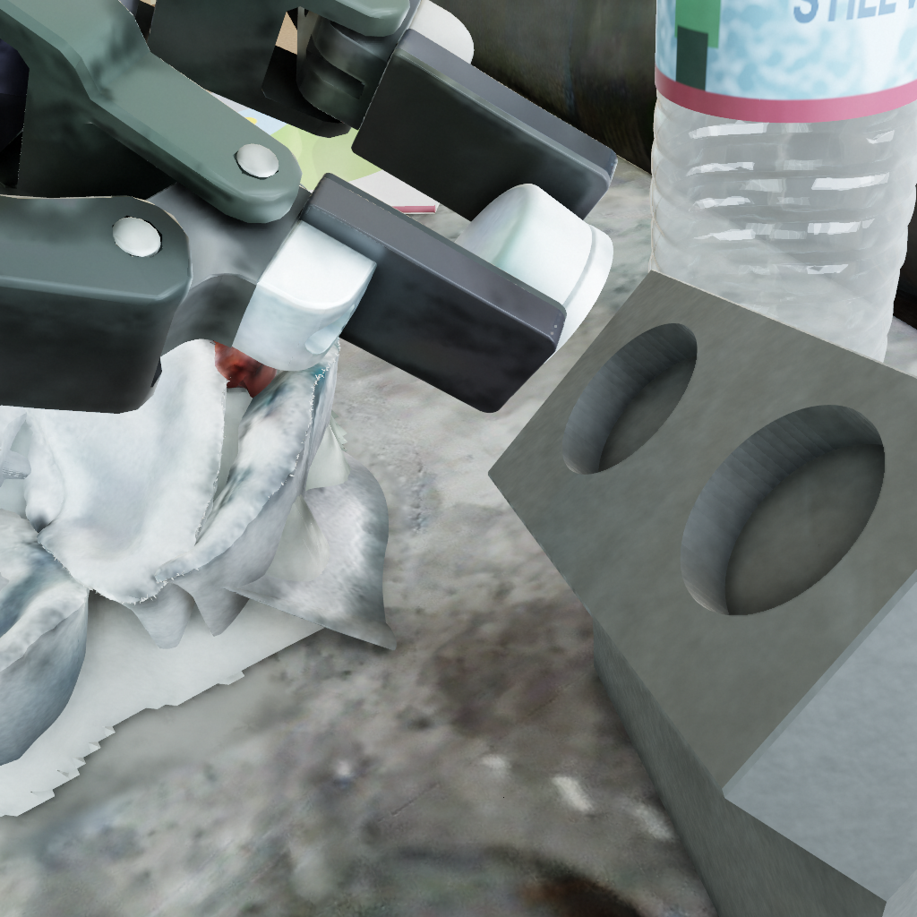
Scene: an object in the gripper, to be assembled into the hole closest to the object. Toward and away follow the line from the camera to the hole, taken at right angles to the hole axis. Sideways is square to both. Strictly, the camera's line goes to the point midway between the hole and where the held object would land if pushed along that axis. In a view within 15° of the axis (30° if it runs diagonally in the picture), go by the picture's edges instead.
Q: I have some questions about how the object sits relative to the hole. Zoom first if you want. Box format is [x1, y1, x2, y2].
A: [400, 100, 820, 520]
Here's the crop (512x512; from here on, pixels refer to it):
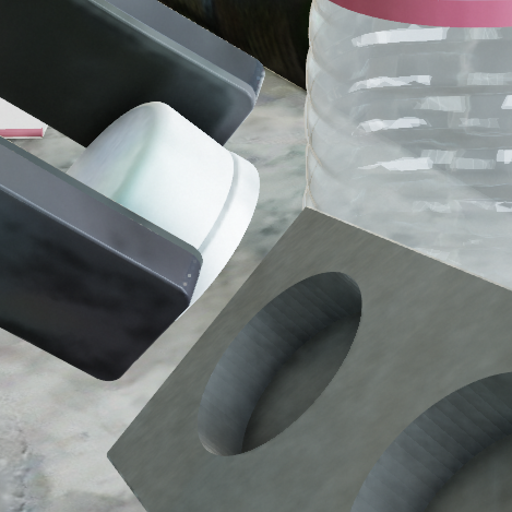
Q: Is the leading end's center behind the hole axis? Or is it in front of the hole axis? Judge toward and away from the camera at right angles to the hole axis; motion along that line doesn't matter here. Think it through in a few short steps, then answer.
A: Leading end at (177, 255), hole at (275, 362)
Gap along the axis ≈ 21.3 mm
Pushed straight in, it lands at (292, 351)
Its miss has a component of 6.3 px toward the viewer
Scale that way ≈ 3.48 px/mm
Offset = 6.3 / 3.48 = 1.8 mm
Answer: In front
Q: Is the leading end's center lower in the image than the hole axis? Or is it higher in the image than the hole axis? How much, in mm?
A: 2.6 mm higher
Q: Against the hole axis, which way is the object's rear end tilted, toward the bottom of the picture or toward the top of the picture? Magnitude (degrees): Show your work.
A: Leading end at (177, 255)
10 mm back along its center line: (118, 208)
If it were straight, that would be at (118, 207)
The difference has a component of 0.8 px toward the bottom of the picture
At about 8.23 px/mm, that's 0.8 / 8.23 = 0.1 mm
Its rear end leans asin(0.1 / 10) = 1° that way, so its leading end points toward the top of the picture
Answer: 1° down
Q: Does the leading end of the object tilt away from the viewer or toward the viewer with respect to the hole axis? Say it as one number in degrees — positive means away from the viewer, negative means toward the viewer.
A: 0
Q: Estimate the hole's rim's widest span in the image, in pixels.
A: 225
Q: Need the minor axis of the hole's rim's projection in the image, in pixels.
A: 102
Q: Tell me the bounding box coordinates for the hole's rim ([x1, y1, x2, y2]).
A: [197, 271, 361, 455]
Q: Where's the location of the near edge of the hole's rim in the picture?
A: (318, 398)
